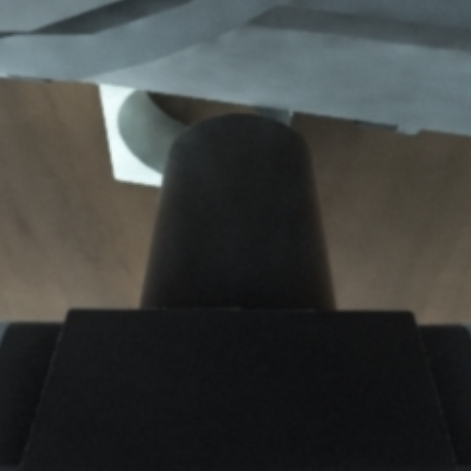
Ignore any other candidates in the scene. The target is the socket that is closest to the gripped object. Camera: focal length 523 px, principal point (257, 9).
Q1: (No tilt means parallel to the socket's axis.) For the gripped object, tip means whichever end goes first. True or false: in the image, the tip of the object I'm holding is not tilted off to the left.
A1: False

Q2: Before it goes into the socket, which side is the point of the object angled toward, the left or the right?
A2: It's angled toward the left.

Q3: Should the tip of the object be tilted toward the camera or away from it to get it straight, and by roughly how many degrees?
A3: Toward the camera, 9°

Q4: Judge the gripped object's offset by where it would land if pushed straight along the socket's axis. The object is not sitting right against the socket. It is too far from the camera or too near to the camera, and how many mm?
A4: Too near to the camera, by 4.0 mm.

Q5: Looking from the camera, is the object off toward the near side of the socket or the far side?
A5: Near side
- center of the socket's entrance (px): (194, 138)
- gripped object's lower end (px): (240, 169)
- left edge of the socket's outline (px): (116, 119)
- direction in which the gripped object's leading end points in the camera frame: [-0.02, -0.49, 0.87]
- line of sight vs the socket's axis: 52°
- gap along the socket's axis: 8.9 mm
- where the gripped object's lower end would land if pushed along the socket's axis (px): (245, 140)
